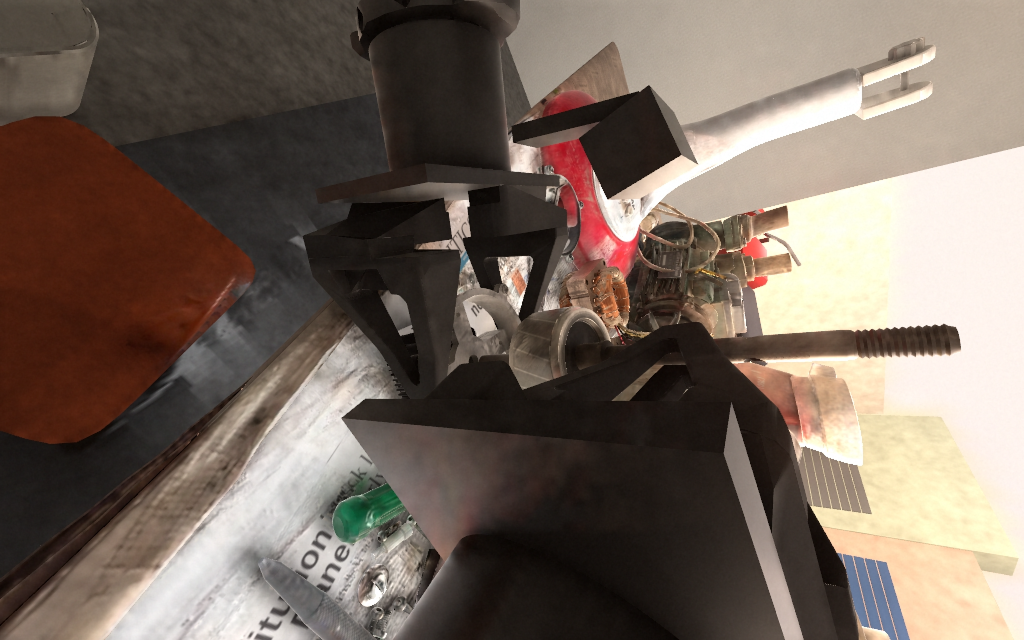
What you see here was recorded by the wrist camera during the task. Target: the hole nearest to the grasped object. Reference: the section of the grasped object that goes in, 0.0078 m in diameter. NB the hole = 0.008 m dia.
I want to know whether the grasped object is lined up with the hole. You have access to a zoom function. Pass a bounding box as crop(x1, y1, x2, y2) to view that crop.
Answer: crop(440, 290, 540, 390)
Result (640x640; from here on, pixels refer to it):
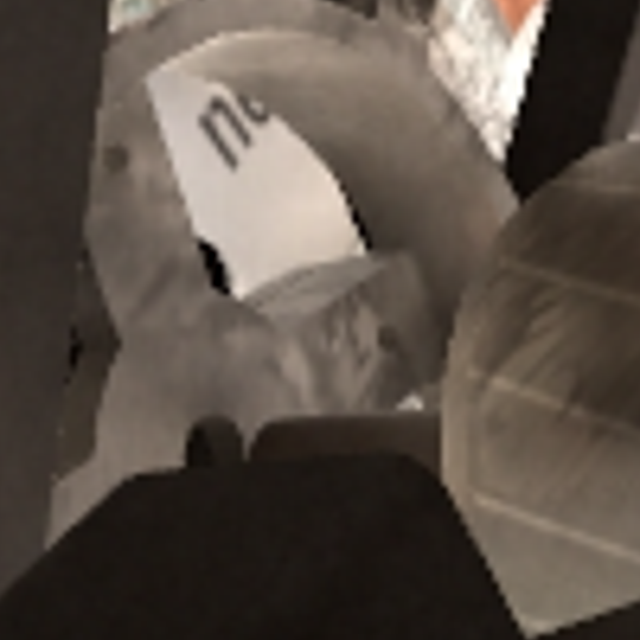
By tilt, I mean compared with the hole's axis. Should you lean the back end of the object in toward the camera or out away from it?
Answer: away
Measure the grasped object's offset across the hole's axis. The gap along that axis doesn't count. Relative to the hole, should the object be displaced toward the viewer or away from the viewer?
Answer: Toward the viewer
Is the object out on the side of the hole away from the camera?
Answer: Yes
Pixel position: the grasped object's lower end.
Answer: (282, 462)
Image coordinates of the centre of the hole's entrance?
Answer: (216, 460)
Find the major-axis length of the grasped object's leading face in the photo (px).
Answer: 89 px
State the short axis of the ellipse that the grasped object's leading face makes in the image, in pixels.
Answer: 66 px
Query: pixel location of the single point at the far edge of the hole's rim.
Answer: (247, 458)
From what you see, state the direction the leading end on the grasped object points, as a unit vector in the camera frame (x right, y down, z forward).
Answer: [-0.71, 0.11, 0.69]
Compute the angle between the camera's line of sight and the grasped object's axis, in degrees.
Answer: 41°
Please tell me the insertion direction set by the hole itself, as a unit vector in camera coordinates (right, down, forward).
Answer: [-0.81, 0.11, 0.57]
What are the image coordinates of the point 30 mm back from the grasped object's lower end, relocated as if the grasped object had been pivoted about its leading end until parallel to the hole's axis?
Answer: (570, 444)
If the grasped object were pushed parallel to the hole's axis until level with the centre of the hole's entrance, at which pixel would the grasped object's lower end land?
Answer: (244, 464)
